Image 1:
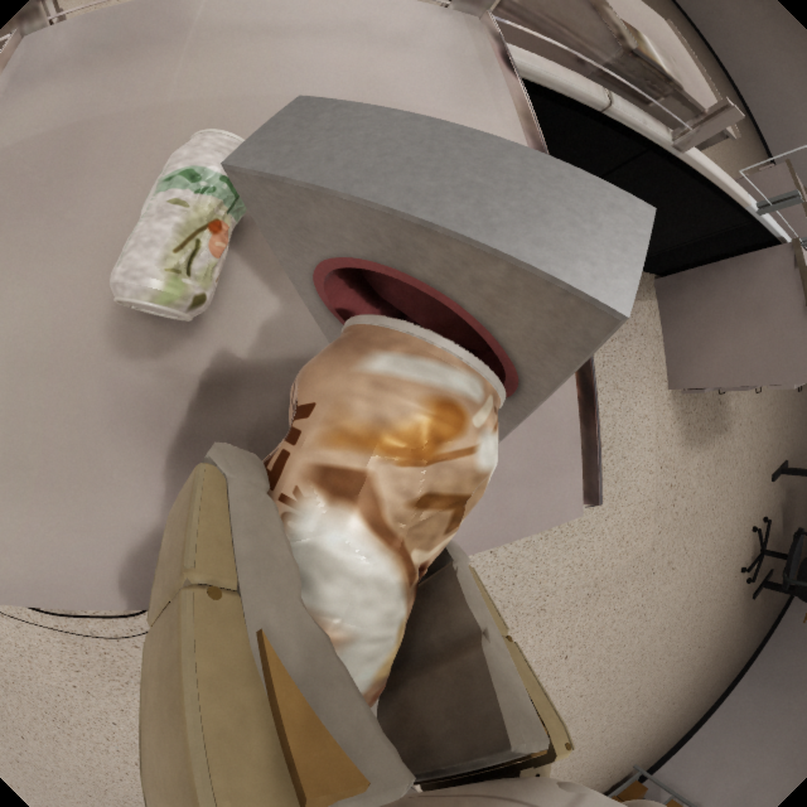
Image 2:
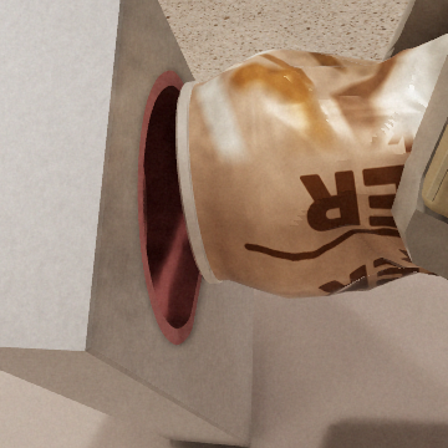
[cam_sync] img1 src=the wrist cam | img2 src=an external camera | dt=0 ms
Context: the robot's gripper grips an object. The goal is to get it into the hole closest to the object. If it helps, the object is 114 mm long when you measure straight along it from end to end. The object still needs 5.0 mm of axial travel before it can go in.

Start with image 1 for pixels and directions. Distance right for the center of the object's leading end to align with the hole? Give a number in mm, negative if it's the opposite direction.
-8
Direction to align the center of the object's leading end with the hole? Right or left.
left
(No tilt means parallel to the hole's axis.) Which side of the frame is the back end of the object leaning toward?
Right
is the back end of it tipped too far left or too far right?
right
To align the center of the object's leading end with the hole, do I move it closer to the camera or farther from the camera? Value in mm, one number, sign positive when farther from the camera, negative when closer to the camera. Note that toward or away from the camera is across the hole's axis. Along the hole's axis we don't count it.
-1
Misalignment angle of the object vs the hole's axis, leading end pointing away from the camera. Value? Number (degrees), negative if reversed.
0.8
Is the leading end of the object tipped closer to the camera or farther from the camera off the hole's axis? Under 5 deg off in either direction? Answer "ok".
ok
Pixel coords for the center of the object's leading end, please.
(423, 363)
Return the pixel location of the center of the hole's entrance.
(410, 337)
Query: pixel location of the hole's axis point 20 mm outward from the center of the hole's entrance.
(377, 391)
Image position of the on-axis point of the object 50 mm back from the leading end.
(352, 511)
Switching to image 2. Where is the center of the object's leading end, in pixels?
(199, 182)
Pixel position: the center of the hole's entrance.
(177, 205)
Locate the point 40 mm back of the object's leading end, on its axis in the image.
(355, 165)
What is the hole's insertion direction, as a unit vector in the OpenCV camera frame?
[-0.92, 0.05, 0.39]
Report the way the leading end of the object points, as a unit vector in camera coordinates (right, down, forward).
[-0.93, 0.12, 0.36]
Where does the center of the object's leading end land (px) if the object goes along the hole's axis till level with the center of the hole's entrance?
(181, 183)
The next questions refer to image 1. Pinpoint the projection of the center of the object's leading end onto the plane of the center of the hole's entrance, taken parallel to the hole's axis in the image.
(431, 351)
